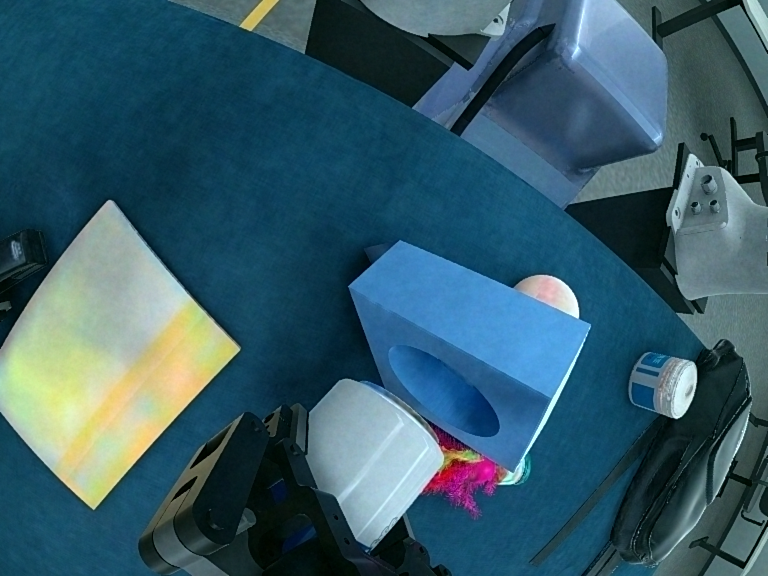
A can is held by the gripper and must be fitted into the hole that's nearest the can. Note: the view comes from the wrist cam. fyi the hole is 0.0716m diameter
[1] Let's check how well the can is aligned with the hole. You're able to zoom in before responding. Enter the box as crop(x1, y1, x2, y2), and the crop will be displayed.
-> crop(290, 260, 540, 510)
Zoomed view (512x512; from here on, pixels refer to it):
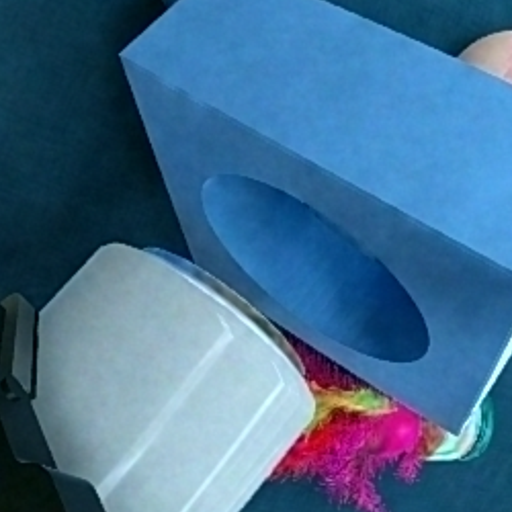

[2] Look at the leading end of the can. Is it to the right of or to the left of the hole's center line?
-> Left

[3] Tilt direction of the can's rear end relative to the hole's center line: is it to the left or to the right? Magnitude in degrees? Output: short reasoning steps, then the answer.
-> Leading end at (222, 314)
30 mm back along its center line: (143, 407)
If it were straight, that would be at (140, 405)
The difference has a component of 3.6 px to the right
At about 4.23 px/mm, that's 3.6 / 4.23 = 0.9 mm
Its rear end leans asin(0.9 / 30) = 2° that way, so its leading end points to the left
Final answer: 2 degrees right

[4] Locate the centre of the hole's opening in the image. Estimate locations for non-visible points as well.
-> (309, 275)

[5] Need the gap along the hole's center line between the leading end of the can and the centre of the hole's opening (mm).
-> 22.5

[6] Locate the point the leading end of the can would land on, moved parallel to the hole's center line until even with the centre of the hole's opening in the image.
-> (278, 248)

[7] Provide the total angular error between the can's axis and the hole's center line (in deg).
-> 2
